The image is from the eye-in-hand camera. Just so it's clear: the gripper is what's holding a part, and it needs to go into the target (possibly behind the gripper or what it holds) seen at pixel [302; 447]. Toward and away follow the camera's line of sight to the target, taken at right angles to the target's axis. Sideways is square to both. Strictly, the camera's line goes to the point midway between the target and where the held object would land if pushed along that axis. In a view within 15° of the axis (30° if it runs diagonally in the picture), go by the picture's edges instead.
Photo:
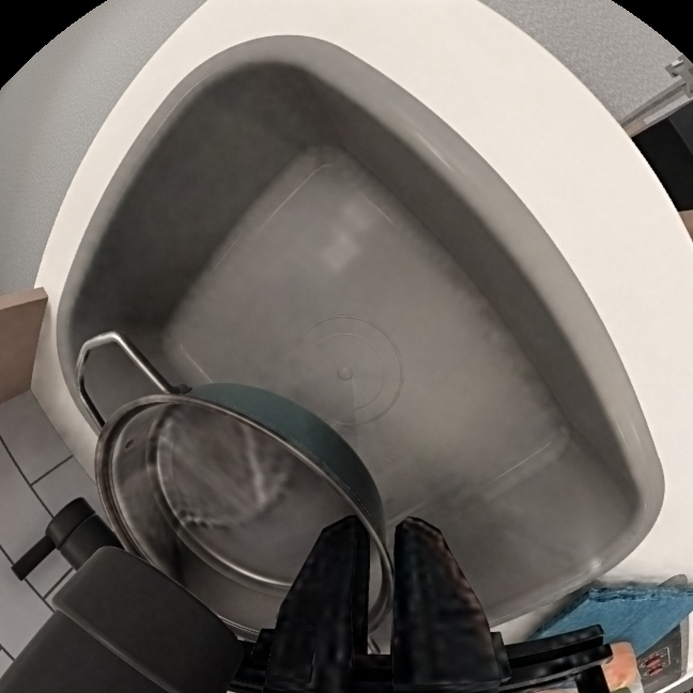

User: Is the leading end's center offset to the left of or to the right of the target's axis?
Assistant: left
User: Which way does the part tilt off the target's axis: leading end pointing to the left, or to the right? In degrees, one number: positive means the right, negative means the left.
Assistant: 0
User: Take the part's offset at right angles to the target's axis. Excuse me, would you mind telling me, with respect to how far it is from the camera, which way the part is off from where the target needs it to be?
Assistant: Too far from the camera
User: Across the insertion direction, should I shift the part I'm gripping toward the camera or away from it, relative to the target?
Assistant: I should shift it toward the camera.
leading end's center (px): x=257, y=502
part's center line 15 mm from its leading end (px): x=238, y=530
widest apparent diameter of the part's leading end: 240 px
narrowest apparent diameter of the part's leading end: 168 px
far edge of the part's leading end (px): x=222, y=554
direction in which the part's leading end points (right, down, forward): [0.18, -0.38, 0.91]
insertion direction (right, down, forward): [0.19, -0.39, 0.90]
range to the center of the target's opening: 10.2 cm
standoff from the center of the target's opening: 4.6 mm
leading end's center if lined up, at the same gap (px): x=296, y=454
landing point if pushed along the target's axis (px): x=263, y=494
